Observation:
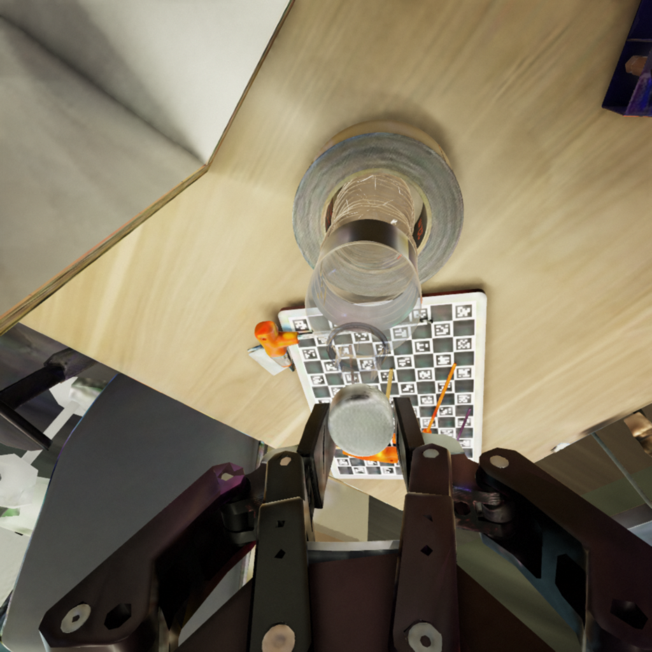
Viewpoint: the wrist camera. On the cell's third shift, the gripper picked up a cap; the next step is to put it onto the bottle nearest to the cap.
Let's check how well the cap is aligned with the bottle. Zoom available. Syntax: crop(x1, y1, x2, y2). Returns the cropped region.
crop(280, 330, 430, 480)
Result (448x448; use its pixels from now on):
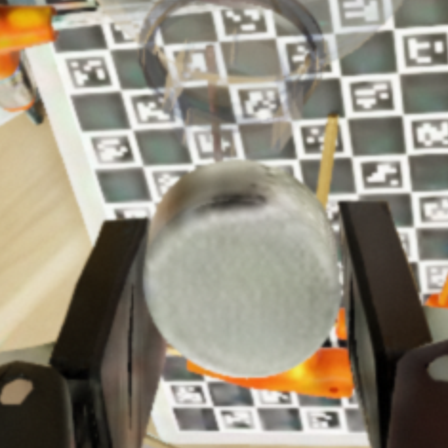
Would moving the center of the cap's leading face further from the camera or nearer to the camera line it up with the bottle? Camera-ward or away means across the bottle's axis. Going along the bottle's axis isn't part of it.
nearer
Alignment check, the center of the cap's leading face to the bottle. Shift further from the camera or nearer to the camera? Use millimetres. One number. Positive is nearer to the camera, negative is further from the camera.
2
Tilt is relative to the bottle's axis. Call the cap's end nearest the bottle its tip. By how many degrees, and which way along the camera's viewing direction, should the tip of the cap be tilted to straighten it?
21° toward the camera
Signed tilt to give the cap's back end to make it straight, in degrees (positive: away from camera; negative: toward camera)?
+21°
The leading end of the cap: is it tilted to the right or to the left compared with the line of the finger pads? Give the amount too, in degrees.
1° right
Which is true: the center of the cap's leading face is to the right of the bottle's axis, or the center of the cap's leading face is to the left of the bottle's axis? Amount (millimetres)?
3 mm right
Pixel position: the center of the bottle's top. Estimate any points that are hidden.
(232, 114)
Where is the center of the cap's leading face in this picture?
(242, 247)
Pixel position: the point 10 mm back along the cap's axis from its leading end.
(239, 284)
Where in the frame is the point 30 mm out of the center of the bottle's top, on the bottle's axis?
(217, 268)
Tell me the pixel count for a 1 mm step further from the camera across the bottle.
4.8
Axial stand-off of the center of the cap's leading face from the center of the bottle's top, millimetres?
24 mm
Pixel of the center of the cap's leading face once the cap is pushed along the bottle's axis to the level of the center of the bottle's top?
(251, 126)
